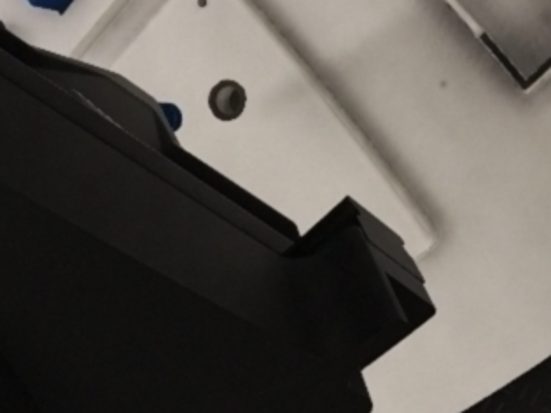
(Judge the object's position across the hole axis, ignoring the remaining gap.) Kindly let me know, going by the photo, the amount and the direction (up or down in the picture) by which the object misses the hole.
Down, 5 mm
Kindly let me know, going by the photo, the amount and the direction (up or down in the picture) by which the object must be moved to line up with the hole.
Up, 5 mm
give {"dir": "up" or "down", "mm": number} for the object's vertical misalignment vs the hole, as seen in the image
{"dir": "down", "mm": 5}
